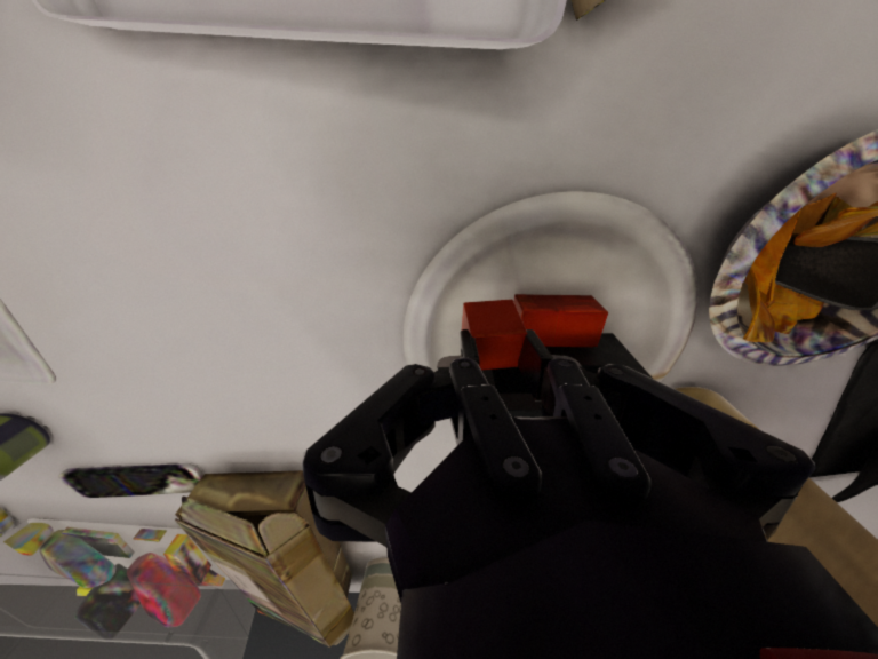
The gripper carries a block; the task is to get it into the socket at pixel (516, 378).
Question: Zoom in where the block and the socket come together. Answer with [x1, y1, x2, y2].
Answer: [350, 240, 560, 450]
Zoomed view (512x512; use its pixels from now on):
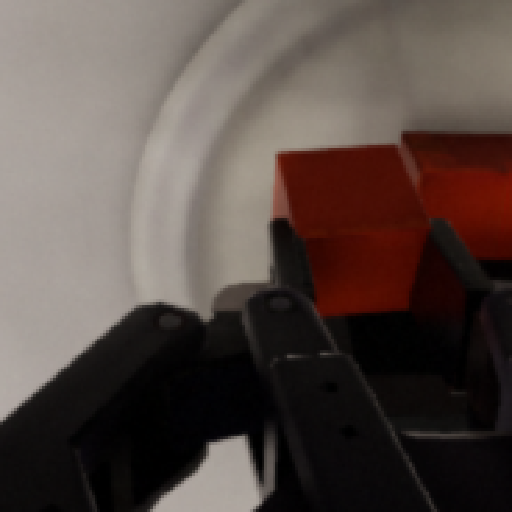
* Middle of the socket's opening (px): (406, 336)
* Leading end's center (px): (336, 270)
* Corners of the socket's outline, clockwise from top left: (343, 303), (448, 304), (477, 375), (357, 373)
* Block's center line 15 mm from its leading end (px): (343, 229)
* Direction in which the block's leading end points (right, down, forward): [0.00, 0.69, 0.72]
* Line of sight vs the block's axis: 41°
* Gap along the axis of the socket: 0.0232 m
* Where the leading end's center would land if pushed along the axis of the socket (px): (328, 343)
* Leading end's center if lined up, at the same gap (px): (417, 264)
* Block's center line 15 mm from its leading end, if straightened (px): (341, 218)
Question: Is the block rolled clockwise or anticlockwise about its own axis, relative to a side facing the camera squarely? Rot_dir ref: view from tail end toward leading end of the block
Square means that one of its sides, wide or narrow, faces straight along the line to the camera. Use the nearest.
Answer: Anticlockwise
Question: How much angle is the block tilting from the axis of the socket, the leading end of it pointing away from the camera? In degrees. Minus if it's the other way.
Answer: 15
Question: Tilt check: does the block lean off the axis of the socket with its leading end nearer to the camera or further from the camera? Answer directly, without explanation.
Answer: Further
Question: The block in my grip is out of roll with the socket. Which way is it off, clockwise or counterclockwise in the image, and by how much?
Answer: Counterclockwise, by 8°.
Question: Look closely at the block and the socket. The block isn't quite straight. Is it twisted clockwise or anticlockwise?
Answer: anticlockwise
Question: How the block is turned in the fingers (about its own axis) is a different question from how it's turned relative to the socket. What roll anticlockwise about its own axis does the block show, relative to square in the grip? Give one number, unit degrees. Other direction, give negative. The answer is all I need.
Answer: 7
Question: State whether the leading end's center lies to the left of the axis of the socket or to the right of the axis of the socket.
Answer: Left
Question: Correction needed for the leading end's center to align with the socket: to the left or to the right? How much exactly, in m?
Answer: 0.0196 m right
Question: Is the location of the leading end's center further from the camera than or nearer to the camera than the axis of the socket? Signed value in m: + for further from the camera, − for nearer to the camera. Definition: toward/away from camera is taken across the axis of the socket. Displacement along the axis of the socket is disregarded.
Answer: -0.0079
